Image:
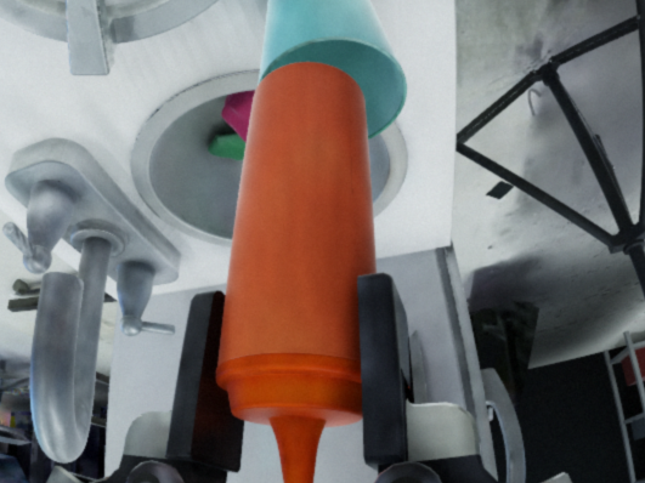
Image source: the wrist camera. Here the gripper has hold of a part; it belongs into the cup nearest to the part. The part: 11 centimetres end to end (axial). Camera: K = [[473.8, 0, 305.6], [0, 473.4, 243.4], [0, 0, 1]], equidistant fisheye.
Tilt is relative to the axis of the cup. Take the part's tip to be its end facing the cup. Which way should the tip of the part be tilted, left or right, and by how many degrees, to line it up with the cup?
Left, 5 degrees
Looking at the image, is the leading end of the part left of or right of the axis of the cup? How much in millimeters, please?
7 mm left
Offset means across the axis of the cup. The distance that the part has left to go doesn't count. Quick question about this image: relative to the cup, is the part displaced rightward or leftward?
It's displaced leftward.
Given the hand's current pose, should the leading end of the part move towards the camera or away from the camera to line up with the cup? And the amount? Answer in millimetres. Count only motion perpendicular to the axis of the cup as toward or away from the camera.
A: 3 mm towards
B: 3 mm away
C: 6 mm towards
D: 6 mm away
B
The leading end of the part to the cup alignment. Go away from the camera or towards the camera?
away
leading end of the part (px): (309, 103)
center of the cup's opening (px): (332, 98)
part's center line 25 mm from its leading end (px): (306, 166)
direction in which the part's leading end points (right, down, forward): [0.03, -0.86, 0.51]
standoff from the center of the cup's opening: 4 mm
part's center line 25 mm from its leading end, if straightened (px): (315, 165)
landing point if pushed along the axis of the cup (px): (308, 94)
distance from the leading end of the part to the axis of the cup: 8 mm
